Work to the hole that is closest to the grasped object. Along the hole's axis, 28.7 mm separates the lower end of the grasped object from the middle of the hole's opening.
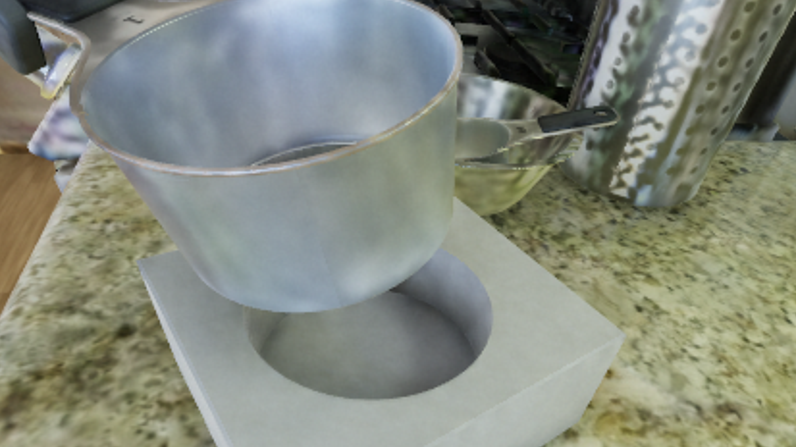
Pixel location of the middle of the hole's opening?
(372, 301)

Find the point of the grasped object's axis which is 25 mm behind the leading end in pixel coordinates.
(301, 141)

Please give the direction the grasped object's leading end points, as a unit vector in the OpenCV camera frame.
[0.04, 0.59, 0.80]

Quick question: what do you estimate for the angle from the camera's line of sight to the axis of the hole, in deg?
48°

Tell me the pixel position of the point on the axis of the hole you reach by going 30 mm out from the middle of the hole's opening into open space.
(374, 227)

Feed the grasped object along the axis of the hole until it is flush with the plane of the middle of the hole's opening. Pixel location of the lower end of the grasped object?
(327, 286)

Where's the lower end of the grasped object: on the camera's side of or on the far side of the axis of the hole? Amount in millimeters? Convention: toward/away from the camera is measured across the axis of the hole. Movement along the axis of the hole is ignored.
far side, 7.4 mm

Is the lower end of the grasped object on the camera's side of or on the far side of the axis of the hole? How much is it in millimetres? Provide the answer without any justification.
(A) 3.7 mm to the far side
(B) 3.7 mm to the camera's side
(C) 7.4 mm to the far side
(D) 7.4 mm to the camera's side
C

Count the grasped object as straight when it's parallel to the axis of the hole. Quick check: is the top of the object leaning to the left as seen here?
Yes.

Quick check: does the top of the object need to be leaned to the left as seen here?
No.

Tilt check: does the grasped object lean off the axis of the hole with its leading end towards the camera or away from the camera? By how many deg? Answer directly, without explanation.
away, 6°

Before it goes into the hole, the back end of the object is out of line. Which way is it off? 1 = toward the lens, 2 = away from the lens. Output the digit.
1

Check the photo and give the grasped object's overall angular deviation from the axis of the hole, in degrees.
12°
